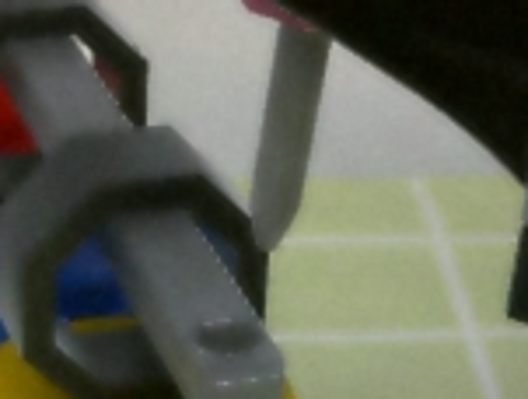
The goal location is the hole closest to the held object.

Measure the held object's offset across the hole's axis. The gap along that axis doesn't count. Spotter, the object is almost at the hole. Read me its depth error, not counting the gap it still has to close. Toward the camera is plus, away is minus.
-2.0 mm
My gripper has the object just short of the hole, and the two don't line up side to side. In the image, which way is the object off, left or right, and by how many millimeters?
Right, 3.5 mm
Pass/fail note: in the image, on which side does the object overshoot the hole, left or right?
Right
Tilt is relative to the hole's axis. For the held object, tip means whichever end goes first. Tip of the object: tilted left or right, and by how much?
Left by 6.0°
